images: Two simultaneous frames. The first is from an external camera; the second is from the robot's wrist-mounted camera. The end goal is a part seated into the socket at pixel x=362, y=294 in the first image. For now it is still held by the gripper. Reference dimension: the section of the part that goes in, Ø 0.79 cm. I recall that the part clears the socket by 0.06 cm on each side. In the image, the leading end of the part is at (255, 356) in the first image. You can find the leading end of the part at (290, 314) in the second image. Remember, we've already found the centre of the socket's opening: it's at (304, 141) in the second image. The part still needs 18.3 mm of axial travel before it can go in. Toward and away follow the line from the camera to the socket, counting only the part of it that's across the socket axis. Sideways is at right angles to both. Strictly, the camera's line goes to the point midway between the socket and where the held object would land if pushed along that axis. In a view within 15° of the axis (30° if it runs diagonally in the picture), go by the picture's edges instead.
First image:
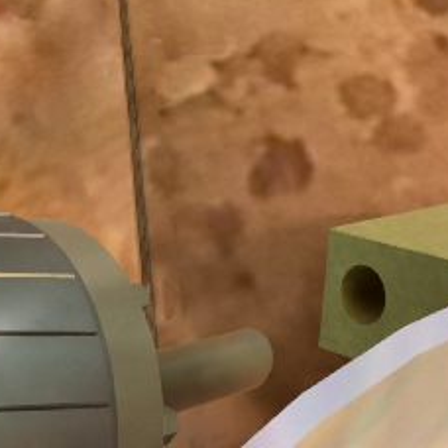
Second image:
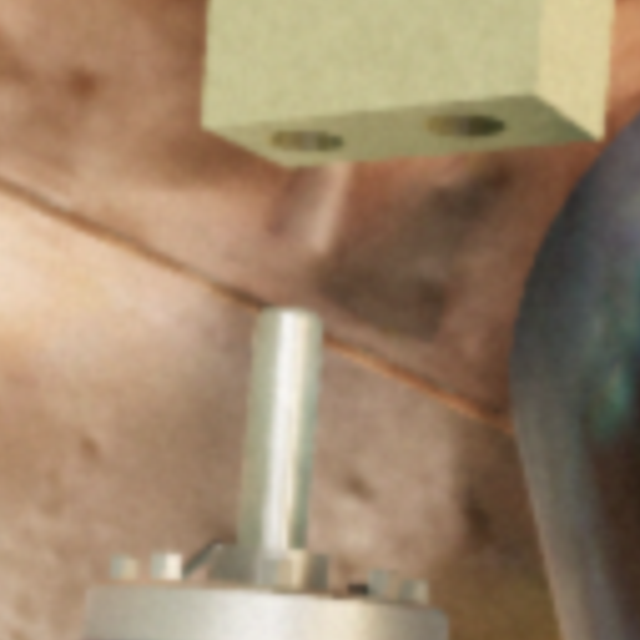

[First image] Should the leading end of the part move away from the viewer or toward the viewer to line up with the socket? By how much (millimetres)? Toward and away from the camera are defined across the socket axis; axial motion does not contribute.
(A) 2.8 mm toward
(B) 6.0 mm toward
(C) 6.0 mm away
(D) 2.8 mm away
B

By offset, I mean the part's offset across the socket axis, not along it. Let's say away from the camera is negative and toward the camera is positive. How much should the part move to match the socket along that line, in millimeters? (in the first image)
+6.0 mm

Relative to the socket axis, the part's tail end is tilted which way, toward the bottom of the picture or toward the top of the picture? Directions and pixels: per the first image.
Up

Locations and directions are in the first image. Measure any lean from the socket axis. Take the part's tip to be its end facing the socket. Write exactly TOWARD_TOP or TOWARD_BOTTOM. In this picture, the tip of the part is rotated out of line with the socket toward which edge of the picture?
TOWARD_BOTTOM

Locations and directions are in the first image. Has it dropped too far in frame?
Yes

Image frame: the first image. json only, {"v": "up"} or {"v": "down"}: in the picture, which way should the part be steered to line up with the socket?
{"v": "up"}
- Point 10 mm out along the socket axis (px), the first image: (319, 308)
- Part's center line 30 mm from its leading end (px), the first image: (63, 409)
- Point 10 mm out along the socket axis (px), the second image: (298, 231)
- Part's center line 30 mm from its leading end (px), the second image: (269, 569)
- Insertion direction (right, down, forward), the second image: [0.07, -1.00, -0.06]
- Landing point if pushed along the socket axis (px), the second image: (300, 156)
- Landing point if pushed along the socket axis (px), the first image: (341, 326)

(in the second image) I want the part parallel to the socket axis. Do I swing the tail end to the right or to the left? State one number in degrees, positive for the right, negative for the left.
1

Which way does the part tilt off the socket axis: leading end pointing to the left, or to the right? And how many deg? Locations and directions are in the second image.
Right, 1°
